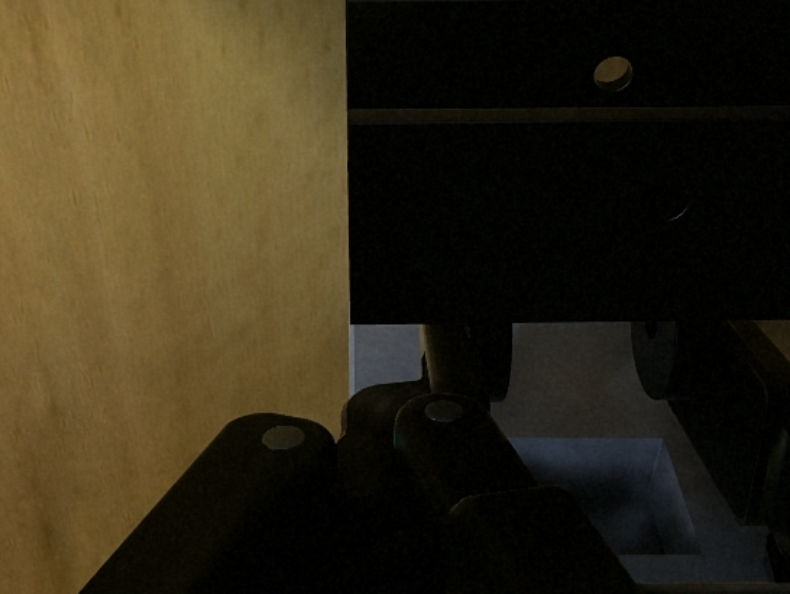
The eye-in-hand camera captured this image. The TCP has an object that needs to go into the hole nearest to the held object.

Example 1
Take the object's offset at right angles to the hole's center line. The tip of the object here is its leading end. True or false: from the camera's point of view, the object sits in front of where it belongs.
False

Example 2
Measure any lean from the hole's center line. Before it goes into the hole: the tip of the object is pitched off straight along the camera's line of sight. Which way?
Away from the lens

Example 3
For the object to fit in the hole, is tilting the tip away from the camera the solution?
No

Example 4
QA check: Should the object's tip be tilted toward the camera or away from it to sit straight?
The tip should be tilted 4° toward the camera.

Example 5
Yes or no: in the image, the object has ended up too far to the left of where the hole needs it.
Yes
